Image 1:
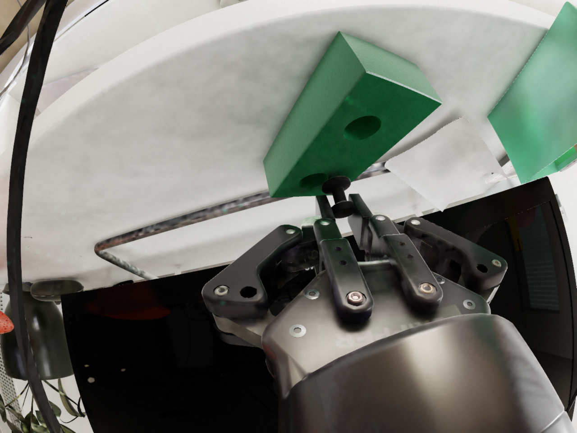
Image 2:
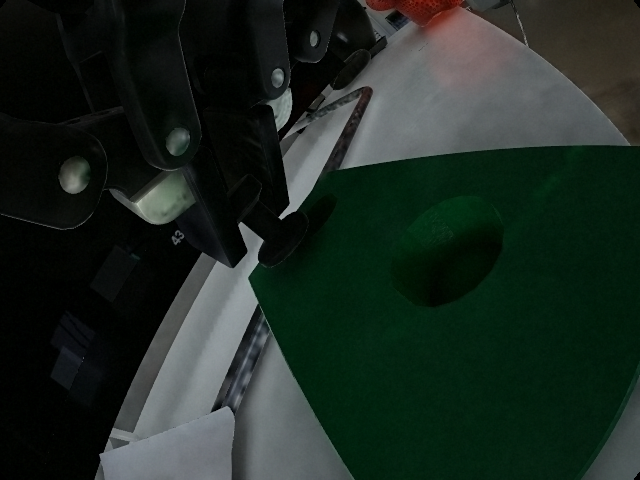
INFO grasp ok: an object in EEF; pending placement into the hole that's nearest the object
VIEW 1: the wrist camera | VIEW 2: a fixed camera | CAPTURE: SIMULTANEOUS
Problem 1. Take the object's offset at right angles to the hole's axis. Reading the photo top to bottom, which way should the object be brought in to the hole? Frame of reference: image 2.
Toward the top
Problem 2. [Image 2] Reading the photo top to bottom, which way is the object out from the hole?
Toward the bottom
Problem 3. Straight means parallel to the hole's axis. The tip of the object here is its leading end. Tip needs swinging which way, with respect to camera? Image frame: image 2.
Toward the camera.
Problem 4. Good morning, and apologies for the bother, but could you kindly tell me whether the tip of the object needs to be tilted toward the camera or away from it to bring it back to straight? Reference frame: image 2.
Toward
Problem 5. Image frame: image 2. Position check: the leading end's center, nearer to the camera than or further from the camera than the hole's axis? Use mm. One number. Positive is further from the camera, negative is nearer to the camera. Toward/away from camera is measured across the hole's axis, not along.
-6.8
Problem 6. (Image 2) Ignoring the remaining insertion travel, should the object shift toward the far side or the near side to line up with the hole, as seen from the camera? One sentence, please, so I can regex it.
It should shift toward the far side.
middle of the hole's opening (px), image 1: (313, 181)
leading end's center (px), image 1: (335, 183)
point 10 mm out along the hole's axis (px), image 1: (317, 194)
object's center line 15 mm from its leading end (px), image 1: (341, 203)
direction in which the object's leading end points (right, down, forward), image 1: [-0.18, -0.91, 0.37]
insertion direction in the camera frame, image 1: [-0.21, -0.93, 0.31]
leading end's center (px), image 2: (286, 241)
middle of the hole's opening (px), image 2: (315, 216)
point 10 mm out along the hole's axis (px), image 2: (292, 198)
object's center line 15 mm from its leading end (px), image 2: (248, 209)
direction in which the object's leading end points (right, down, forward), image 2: [0.67, 0.61, 0.43]
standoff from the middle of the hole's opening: 4.9 mm
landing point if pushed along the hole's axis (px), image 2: (298, 250)
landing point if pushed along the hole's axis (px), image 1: (333, 176)
